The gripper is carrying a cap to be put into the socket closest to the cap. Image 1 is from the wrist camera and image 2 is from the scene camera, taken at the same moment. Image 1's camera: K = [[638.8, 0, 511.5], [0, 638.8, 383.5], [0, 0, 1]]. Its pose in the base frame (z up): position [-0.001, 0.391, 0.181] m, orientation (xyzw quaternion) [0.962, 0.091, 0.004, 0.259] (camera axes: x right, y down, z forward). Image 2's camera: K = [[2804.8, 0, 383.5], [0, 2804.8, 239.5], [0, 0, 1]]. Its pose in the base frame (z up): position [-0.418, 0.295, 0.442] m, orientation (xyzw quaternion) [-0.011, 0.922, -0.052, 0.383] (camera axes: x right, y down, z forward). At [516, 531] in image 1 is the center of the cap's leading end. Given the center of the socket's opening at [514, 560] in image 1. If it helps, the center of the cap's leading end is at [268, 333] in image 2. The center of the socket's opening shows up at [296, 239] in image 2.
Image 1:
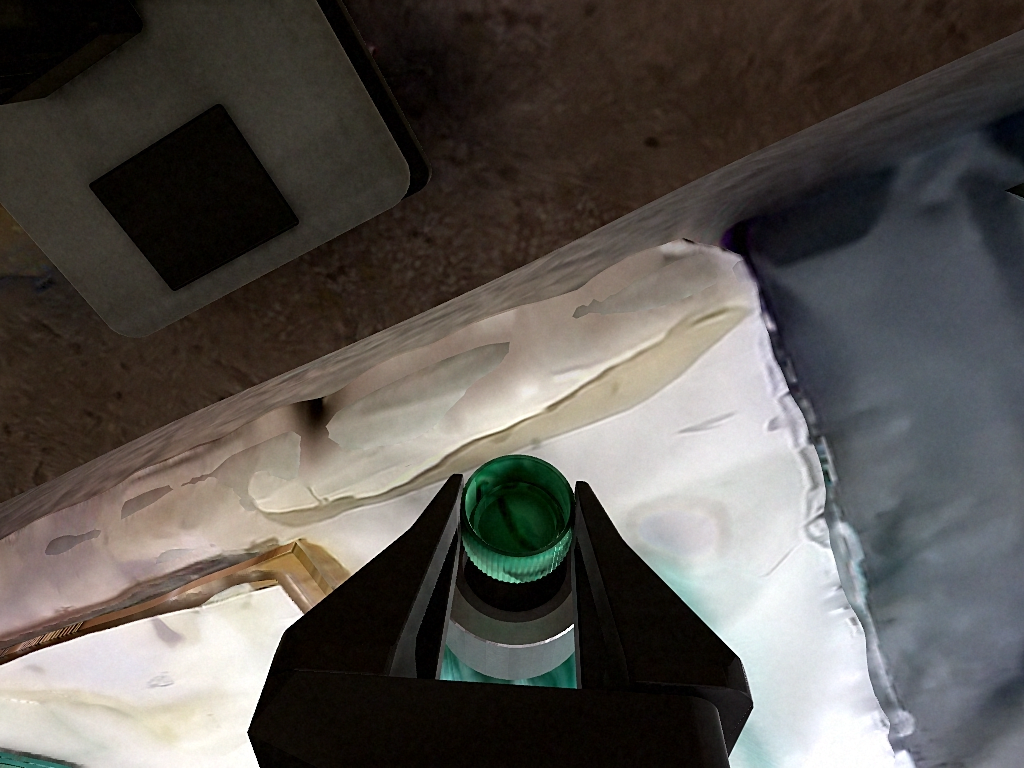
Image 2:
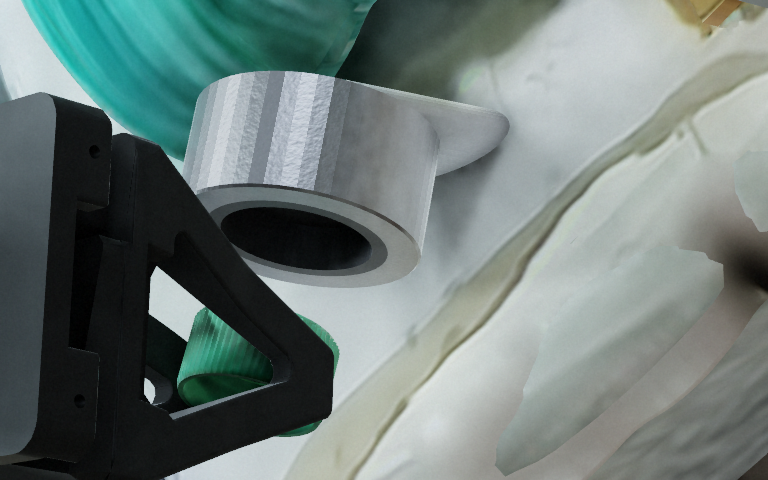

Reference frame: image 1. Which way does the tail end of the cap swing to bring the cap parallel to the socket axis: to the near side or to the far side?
Far side

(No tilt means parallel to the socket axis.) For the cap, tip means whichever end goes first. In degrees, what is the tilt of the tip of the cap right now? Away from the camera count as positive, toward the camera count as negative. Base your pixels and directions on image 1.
+5°

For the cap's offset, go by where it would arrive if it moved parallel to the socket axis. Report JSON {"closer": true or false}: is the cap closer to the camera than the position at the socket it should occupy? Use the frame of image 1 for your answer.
{"closer": true}

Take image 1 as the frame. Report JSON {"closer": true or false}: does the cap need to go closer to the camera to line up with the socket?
{"closer": false}
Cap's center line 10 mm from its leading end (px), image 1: [517, 515]
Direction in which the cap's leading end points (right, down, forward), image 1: [-0.02, 0.62, 0.78]
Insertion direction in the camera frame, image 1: [-0.03, 0.69, 0.72]
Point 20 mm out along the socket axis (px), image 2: [279, 325]
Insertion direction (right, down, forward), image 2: [0.17, -0.91, 0.37]
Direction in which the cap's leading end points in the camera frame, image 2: [0.22, -0.88, 0.43]
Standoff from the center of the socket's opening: 22.9 mm
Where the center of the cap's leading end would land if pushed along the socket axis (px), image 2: [287, 234]
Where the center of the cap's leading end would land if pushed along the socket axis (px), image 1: [513, 569]

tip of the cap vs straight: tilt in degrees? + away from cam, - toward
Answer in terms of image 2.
+3°

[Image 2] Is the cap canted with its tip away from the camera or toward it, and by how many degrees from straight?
Tip away from the camera, 3°
